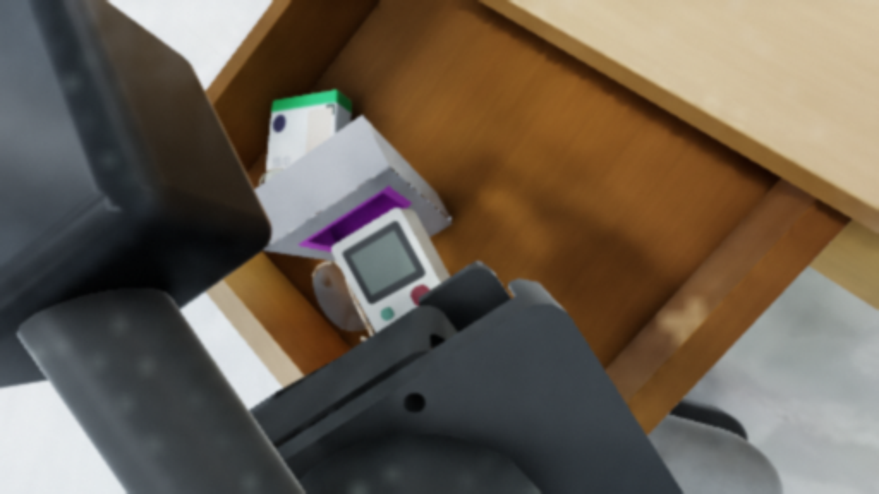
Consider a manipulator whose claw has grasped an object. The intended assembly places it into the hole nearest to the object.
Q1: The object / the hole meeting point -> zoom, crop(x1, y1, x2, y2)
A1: crop(270, 110, 500, 340)
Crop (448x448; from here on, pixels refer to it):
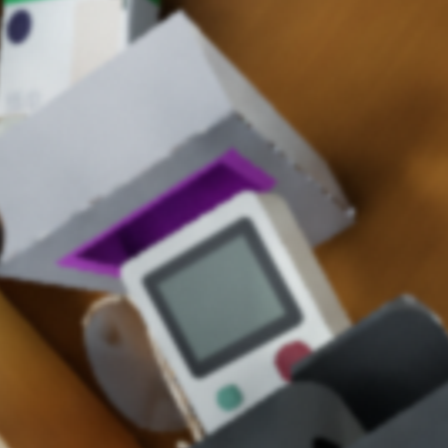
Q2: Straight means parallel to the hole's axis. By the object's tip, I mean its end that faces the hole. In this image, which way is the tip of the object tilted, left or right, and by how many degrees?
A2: Left, 2 degrees
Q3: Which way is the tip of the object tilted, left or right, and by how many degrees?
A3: Left, 2 degrees
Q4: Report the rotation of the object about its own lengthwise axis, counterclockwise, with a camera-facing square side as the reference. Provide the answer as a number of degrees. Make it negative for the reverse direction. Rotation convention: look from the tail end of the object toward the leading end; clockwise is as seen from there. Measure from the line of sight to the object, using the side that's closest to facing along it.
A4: 20
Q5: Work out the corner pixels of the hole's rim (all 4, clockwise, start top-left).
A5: (73, 257), (221, 161), (263, 189), (133, 270)
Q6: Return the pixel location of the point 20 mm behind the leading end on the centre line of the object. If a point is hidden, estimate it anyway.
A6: (238, 296)
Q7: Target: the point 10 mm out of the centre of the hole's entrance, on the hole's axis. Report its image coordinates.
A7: (189, 253)
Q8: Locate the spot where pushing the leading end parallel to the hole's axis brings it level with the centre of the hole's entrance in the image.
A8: (191, 208)
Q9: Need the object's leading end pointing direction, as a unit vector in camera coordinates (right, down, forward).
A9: [-0.48, -0.88, 0.03]
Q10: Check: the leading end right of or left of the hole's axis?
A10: Right
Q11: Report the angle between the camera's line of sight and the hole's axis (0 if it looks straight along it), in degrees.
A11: 67
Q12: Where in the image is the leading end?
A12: (201, 227)
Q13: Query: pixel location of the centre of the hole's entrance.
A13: (173, 221)
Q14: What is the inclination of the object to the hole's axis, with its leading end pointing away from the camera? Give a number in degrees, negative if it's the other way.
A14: -11
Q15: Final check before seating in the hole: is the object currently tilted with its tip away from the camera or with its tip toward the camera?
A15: It is tilted with its tip 11° toward the camera.
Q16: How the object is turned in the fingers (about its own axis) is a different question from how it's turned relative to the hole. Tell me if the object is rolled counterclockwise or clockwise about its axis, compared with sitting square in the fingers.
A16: Counterclockwise
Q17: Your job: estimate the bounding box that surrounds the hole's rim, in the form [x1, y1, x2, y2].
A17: [73, 161, 263, 270]
